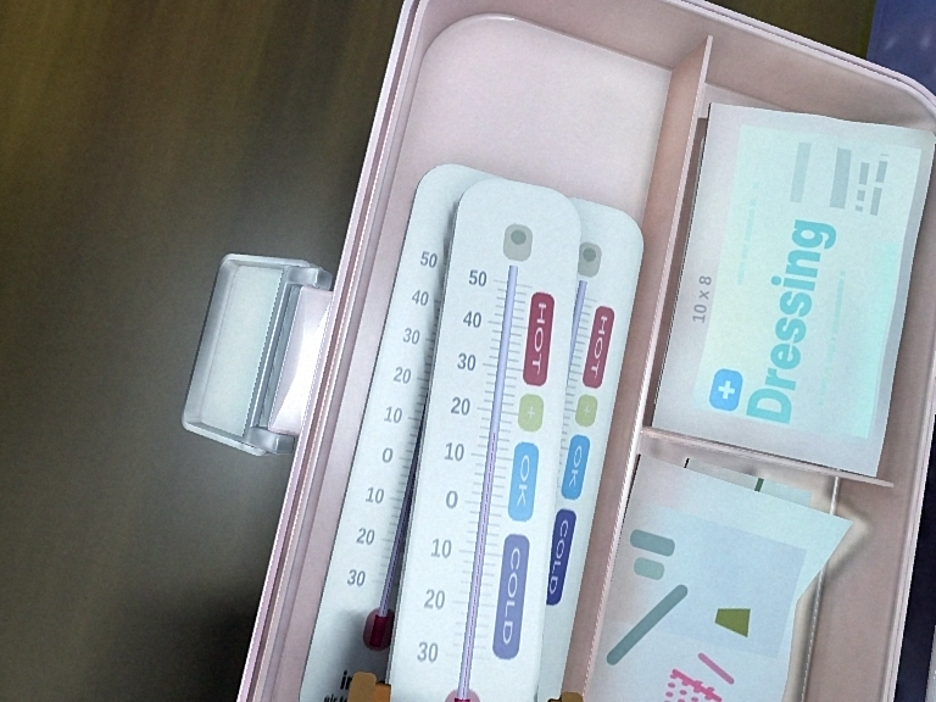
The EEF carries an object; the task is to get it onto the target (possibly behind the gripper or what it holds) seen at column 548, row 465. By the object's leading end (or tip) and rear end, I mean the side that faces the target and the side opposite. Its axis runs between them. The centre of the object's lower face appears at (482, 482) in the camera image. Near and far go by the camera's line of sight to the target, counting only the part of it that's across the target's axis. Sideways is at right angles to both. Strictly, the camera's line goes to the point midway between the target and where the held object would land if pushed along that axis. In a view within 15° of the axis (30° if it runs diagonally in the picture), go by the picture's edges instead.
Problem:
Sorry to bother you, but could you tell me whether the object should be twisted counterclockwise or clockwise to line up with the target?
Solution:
Clockwise
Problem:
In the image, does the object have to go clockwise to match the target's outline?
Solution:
Yes.
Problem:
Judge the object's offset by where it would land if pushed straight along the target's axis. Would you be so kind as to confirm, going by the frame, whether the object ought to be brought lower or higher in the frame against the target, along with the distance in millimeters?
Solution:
Higher, 11.3 mm
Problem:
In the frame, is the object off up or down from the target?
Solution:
down
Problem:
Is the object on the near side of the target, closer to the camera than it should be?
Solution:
Yes
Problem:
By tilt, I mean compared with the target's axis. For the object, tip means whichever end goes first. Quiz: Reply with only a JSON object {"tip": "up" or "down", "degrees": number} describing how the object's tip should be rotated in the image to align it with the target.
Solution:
{"tip": "up", "degrees": 6}
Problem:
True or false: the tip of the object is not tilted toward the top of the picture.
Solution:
True
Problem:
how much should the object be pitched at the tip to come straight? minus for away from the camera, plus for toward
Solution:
+7°
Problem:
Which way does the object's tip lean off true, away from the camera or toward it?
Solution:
Away
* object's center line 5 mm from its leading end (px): (486, 482)
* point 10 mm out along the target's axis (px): (561, 471)
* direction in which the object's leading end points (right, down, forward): [-0.14, 0.20, 0.97]
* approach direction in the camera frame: [-0.20, 0.05, 0.98]
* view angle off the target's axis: 21°
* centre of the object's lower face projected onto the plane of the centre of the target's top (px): (470, 472)
